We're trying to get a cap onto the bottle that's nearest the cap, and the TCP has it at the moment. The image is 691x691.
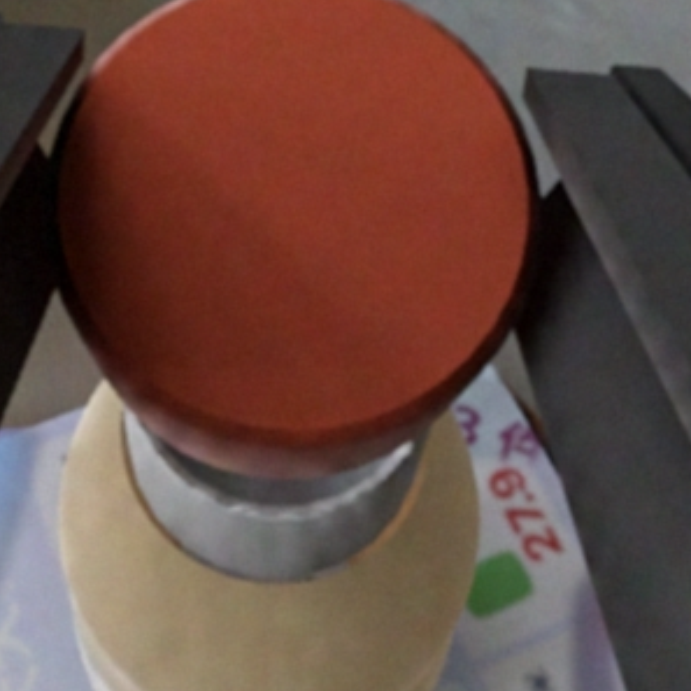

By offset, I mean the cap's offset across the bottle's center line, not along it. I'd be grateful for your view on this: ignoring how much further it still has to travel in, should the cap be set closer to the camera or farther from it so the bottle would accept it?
farther
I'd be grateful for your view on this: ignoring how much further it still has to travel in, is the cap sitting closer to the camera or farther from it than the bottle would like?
closer
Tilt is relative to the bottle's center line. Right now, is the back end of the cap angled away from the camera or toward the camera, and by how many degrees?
Toward the camera, 14 degrees
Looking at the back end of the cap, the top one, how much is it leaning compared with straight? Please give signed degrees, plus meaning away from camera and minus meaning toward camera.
-14°
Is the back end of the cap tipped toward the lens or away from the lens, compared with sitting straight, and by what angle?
Toward the lens, 14°
